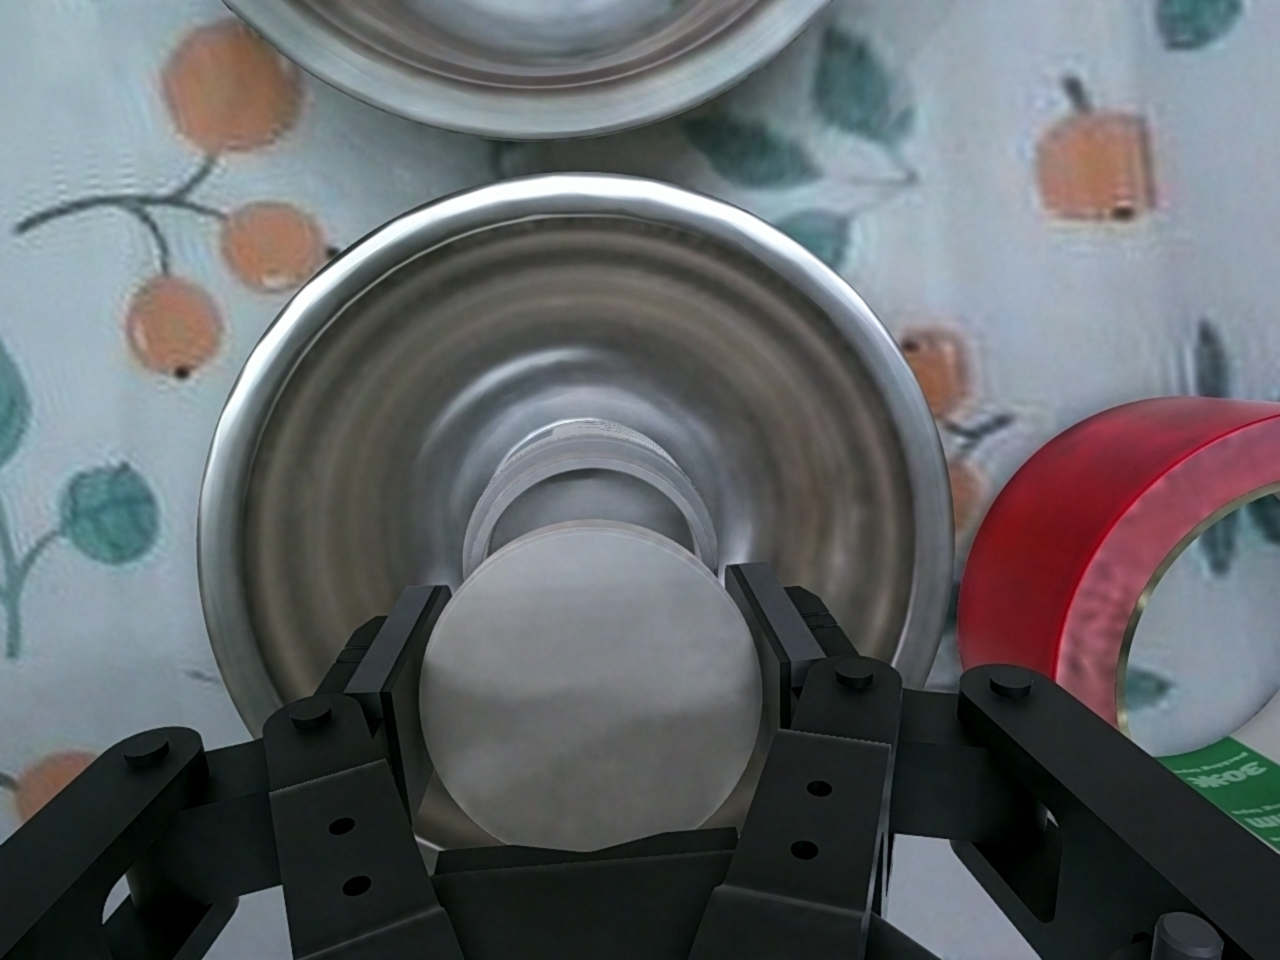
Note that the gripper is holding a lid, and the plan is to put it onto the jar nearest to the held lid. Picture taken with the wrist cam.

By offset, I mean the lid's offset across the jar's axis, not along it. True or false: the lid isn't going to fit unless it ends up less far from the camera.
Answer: True
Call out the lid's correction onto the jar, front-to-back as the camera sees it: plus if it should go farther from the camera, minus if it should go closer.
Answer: -12.3 mm
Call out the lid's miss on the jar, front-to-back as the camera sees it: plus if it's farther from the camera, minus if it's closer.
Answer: +12.3 mm
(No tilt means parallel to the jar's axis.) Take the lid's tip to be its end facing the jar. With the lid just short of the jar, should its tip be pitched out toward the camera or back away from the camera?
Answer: Out toward the camera
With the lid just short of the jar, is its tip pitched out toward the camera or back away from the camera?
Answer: Back away from the camera
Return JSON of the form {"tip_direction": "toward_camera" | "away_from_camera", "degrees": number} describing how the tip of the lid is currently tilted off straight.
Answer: {"tip_direction": "away_from_camera", "degrees": 5}
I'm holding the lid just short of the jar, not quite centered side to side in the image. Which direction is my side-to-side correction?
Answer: Rightward.
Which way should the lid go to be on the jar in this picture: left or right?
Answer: right
